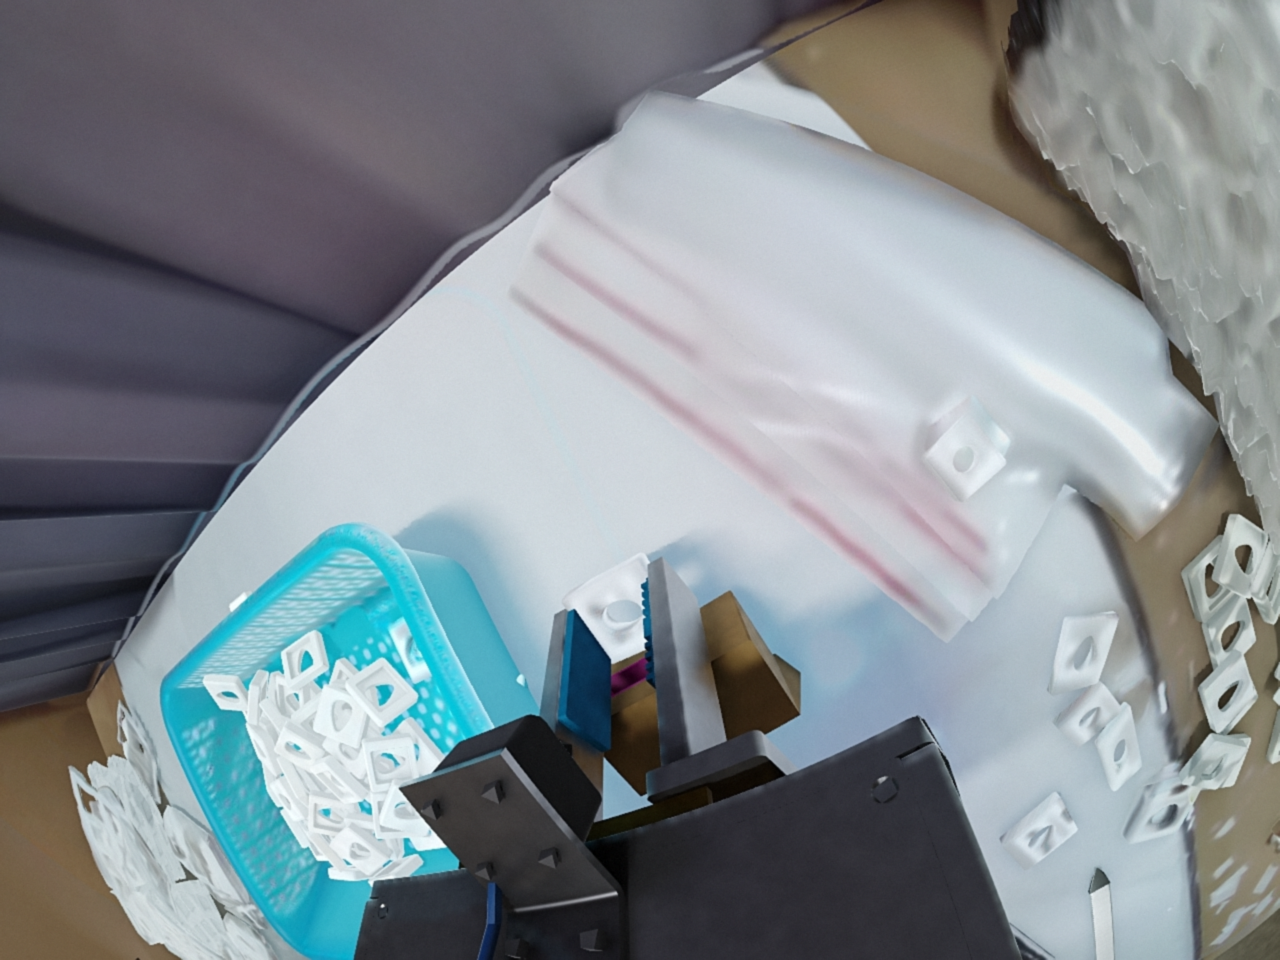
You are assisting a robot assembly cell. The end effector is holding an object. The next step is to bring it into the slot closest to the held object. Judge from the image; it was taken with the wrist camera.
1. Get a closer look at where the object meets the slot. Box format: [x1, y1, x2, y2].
[590, 540, 790, 740]
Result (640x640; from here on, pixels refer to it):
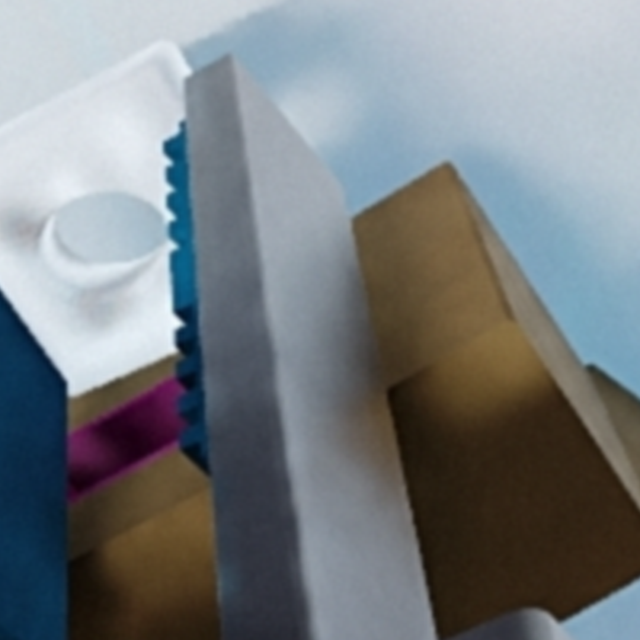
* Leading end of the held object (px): [185, 337]
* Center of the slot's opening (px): [185, 404]
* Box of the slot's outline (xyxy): [38, 292, 341, 514]
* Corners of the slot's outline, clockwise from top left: [45, 452], [329, 292], [341, 348], [38, 514]
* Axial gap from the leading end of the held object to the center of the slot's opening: 6 mm
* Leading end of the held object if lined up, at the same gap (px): [153, 362]
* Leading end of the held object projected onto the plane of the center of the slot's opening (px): [216, 379]
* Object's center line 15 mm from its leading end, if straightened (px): [107, 232]
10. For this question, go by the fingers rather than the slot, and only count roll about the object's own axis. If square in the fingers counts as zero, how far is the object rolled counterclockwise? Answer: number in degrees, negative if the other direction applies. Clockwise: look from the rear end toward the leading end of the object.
-5
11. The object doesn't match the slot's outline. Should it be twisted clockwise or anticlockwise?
anticlockwise
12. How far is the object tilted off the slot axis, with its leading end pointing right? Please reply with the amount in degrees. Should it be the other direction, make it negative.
-1
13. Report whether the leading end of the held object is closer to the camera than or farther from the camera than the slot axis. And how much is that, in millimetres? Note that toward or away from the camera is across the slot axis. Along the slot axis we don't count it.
0 mm
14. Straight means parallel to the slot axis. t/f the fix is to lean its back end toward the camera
true
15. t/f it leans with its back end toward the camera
false
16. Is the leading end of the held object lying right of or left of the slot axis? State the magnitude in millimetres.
4 mm right
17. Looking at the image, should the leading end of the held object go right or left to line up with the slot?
Left
